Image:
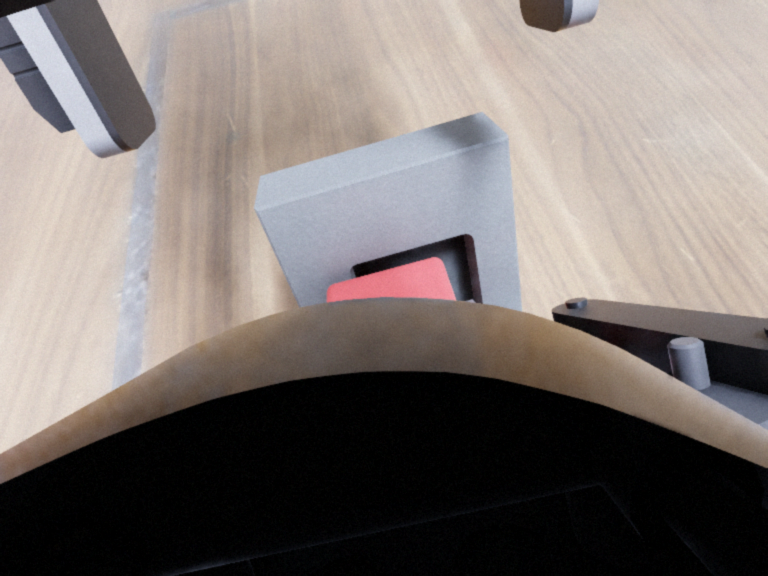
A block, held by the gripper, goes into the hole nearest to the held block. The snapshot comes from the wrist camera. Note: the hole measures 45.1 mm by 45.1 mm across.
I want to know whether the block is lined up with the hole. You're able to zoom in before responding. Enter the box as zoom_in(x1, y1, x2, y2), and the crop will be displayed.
zoom_in(240, 150, 560, 470)
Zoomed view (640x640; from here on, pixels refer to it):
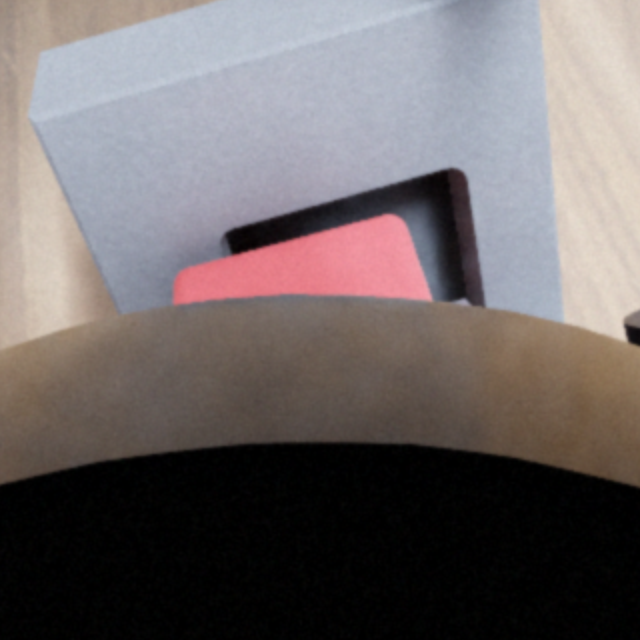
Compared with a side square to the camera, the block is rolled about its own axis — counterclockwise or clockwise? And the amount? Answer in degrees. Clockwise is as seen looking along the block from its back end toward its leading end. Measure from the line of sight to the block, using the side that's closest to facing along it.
7 degrees counterclockwise
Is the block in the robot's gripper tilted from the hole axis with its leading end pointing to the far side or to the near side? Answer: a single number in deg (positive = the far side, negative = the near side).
1
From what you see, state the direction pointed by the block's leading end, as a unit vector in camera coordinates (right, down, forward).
[-0.08, -0.57, 0.81]
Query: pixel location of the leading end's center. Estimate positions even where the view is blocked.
[312, 324]
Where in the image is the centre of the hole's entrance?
[363, 297]
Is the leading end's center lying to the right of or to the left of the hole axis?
Left
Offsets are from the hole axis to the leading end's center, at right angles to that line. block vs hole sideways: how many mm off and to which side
10.6 mm, left
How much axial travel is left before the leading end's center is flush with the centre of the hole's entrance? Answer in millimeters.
2.7 mm
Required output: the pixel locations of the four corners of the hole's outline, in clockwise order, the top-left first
[214, 233], [465, 163], [492, 351], [277, 410]
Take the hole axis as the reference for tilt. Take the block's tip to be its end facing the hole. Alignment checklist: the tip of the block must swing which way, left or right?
left
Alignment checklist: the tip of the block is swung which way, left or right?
right
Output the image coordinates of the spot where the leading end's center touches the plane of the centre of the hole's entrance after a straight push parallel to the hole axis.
[310, 315]
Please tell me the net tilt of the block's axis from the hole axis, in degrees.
3
